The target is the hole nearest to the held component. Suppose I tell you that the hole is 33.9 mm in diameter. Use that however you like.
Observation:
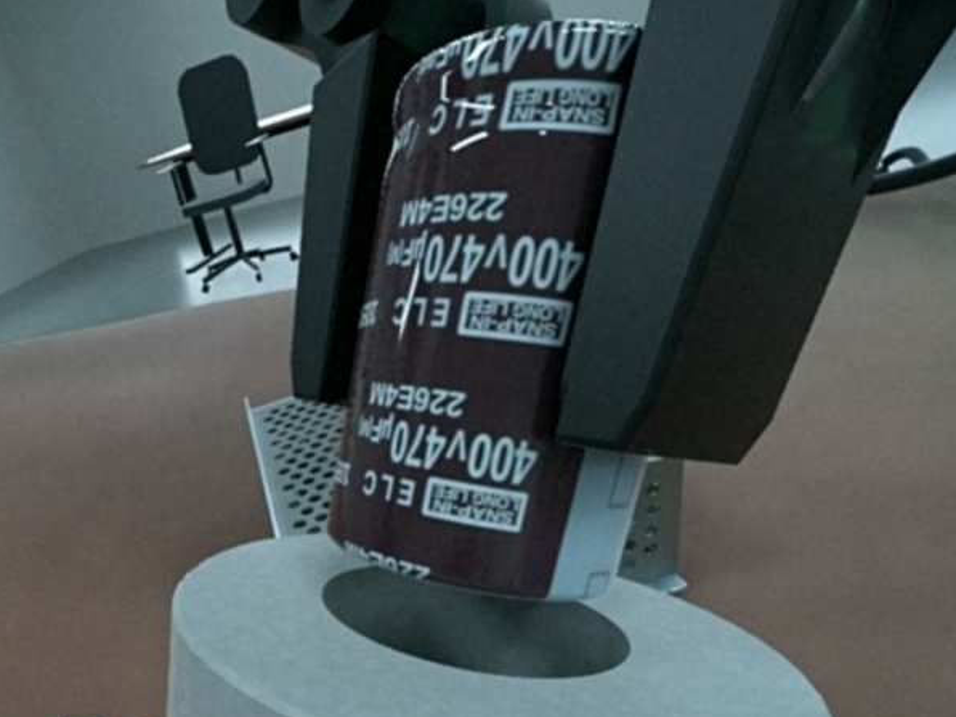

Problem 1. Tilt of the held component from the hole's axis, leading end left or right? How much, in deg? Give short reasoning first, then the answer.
Leading end at [461, 558]
50 mm back along its center line: [568, 62]
If it were straight, that would be at [551, 46]
The difference has a component of 20.4 px right
At about 11.18 px/mm, that's 20.4 / 11.18 = 1.8 mm
Its tail end leans asin(1.8 / 50) = 2° that way, so its leading end points left
So: Left, 2 degrees

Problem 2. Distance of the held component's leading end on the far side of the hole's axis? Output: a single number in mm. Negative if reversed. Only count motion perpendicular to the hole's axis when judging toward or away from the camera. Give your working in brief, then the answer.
Leading end at [461, 558], hole at [468, 610]
Gap along the axis ≈ 5.6 mm
Pushed straight in, it lands at [453, 604]
Its miss has a component of 2.5 px farther from the camera
Scale that way ≈ 2.78 px/mm
Offset = 2.5 / 2.78 = 0.9 mm
So: 0.9

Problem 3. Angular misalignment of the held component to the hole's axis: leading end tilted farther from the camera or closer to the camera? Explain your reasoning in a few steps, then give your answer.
Leading end at [461, 558]
50 mm back along its center line: [568, 62]
If it were straight, that would be at [551, 46]
The difference has a component of 14.7 px farther from the camera
At about 4.6 px/mm, that's 14.7 / 4.6 = 3.2 mm
Its tail end leans asin(3.2 / 50) = 4° that way, so its leading end points closer to the camera
So: Closer

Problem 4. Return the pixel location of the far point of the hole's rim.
[474, 570]

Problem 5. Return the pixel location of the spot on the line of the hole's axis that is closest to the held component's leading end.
[476, 563]

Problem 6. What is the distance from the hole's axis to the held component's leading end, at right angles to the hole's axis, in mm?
2.0 mm
